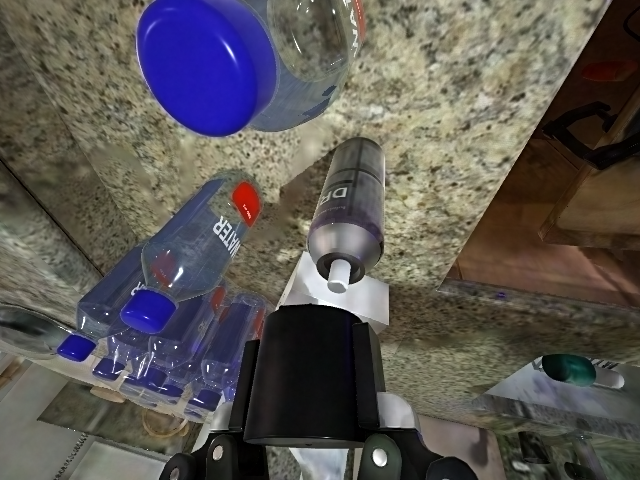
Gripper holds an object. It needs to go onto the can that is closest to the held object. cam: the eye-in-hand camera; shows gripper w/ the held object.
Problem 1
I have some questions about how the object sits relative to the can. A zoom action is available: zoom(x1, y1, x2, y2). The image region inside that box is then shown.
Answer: zoom(250, 270, 410, 430)
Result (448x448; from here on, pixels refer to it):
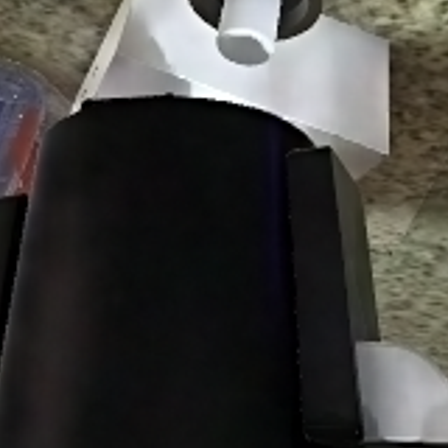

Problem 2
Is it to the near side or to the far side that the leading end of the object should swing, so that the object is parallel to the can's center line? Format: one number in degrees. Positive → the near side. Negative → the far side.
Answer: -4

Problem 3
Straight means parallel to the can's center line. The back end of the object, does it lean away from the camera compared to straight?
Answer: Yes

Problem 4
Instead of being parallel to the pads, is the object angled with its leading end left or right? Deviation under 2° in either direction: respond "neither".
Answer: neither

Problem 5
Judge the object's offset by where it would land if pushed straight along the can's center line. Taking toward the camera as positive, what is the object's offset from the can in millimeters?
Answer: -4.6 mm
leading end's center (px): (178, 162)
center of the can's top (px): (244, 51)
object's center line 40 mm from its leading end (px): (167, 425)
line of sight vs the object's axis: 67°
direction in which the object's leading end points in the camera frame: [0.02, -0.75, 0.67]
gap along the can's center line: 24.1 mm
